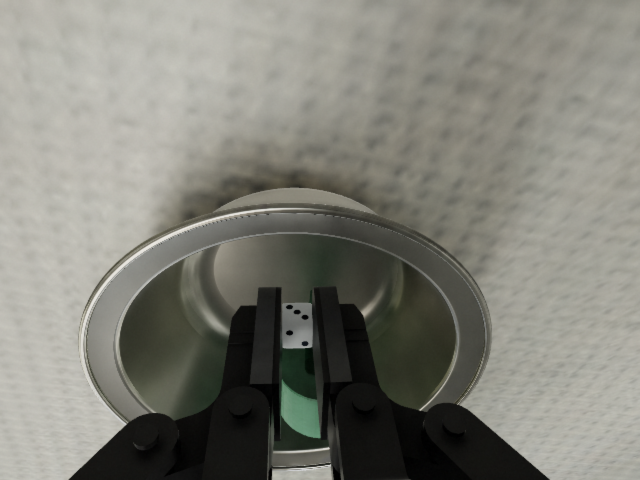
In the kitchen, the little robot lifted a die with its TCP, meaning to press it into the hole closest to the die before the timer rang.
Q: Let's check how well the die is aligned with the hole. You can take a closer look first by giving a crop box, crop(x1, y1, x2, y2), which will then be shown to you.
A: crop(240, 260, 400, 420)
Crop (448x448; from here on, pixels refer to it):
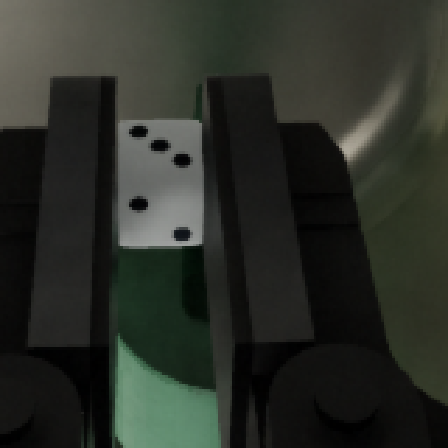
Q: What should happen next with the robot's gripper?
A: Swing the die's rear end 4 degrees to the near side, pivoting on its leading end. Move the die 8.8 mm right and 2.9 mm to the far side. Then push it straight in.
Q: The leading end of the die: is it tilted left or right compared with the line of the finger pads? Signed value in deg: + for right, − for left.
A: 0
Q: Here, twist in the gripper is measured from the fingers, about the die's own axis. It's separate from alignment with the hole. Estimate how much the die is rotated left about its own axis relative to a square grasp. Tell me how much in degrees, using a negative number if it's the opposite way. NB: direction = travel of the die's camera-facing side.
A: 1
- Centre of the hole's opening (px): (232, 278)
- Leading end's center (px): (159, 218)
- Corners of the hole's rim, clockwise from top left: (180, 239), (278, 237), (287, 319), (182, 321)
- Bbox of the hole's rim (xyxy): [180, 237, 287, 321]
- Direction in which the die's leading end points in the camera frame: [-0.03, 0.83, 0.55]
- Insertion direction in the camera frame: [-0.03, 0.79, 0.61]
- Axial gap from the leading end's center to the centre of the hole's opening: 14.1 mm
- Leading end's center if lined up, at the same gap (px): (236, 201)
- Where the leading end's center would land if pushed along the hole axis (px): (160, 296)
